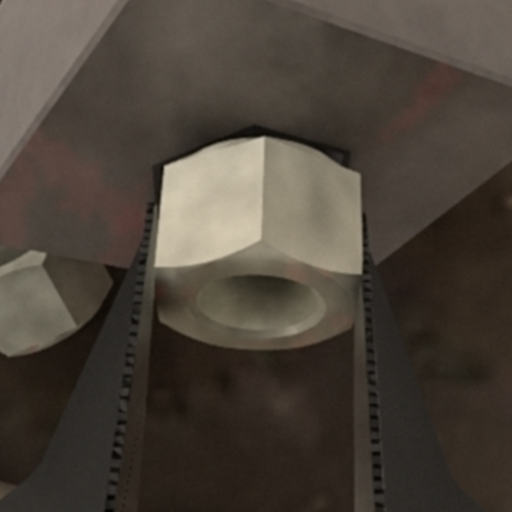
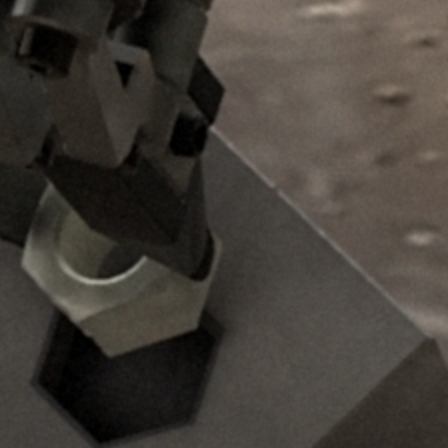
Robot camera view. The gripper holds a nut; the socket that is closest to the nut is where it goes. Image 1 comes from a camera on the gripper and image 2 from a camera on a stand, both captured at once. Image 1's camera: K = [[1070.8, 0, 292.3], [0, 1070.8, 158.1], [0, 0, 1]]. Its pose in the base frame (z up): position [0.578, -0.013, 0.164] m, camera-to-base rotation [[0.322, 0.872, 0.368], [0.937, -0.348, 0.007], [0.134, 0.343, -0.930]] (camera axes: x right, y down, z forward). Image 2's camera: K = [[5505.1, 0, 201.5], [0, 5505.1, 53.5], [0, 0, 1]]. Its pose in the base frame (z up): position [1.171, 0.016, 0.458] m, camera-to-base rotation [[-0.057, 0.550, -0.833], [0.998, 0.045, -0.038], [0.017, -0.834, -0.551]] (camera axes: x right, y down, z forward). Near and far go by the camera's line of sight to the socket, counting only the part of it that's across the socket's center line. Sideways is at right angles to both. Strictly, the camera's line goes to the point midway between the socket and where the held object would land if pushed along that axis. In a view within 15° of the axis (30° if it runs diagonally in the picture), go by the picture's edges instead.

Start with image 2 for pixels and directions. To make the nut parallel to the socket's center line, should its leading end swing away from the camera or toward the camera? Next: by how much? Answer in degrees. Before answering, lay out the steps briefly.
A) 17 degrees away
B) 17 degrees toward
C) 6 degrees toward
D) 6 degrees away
Leading end at (141,277)
10 mm back along its center line: (115,246)
If it were straight, that would be at (125,249)
The difference has a component of 8.2 px away from the camera
At about 7.5 px/mm, that's 8.2 / 7.5 = 1.1 mm
Its back end leans asin(1.1 / 10) = 6° that way, so its leading end points toward the camera
Final answer: D

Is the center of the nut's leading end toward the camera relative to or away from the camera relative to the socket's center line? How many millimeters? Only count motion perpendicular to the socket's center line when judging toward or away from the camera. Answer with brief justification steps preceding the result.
Image 2: leading end at (141,277), socket at (127,356)
Image 1: leading end at (261,188), socket at (251,189)
Let g be the gap along the axis, d the offset away from image 2's camera, and s the offset to the right in image 2
s ≈ 6.5 mm
In image 2 it looks 7.3 mm out along the axis: 0.39 g + 0.92 d - 0.01 s = 7.3
In image 1 it looks 0.1 mm out along the axis: 0.84 g - 0.4 d - 0.36 s = 0.1
Solving: g = 5.6 mm, d = 5.6 mm
Final answer: away, 5.6 mm

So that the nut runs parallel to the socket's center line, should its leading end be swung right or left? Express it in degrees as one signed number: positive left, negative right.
5

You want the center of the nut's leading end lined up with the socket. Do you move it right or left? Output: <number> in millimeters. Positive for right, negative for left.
-6.5

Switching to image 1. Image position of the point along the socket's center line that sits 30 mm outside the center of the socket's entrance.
(281,443)

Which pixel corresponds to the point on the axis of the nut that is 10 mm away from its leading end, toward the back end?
(258,272)

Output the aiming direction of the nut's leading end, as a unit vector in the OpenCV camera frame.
[0.01, -0.82, 0.58]

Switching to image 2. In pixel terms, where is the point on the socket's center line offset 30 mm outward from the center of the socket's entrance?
(75,272)

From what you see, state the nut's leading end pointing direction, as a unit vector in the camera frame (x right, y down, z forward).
[0.31, 0.42, 0.85]

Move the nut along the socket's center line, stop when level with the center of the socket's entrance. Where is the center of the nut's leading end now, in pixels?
(150,293)

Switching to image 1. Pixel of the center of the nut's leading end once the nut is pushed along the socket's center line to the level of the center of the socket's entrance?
(255,146)

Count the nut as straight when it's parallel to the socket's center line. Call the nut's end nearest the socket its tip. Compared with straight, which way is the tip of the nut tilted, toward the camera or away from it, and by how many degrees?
Away from the camera, 2°

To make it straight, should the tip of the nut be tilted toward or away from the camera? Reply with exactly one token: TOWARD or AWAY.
TOWARD

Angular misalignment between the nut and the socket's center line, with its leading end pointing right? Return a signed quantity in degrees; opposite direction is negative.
8

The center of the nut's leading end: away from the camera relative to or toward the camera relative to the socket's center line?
toward
